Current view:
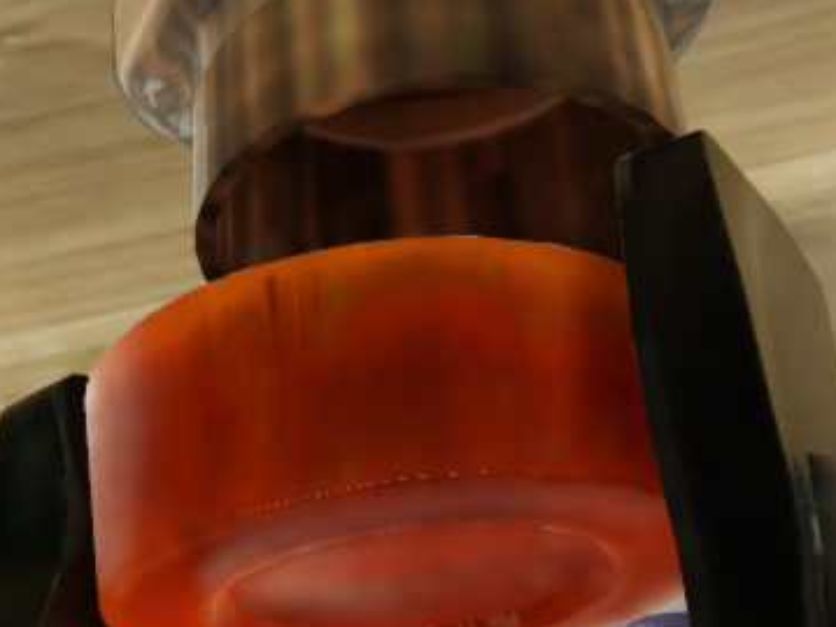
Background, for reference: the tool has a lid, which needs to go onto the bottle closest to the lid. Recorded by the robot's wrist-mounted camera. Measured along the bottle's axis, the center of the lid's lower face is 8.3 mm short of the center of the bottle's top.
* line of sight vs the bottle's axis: 56°
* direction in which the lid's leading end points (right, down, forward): [-0.10, -0.87, 0.48]
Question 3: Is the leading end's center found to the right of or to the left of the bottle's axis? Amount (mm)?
left, 5.3 mm
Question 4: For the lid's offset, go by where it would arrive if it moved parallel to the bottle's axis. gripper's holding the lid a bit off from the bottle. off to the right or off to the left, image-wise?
to the left
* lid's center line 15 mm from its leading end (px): [413, 580]
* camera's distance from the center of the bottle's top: 12.8 cm
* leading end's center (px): [389, 383]
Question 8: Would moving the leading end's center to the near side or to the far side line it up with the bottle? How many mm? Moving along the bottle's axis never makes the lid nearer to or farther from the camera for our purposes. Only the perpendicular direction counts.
near side, 6.2 mm
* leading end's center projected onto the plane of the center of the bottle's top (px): [381, 289]
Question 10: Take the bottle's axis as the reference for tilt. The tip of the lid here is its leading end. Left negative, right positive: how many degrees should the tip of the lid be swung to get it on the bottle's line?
2°
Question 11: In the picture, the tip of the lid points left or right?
left
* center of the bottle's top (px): [448, 236]
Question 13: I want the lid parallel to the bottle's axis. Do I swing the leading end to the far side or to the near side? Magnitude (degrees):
far side, 6°
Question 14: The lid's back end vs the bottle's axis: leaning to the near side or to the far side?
far side
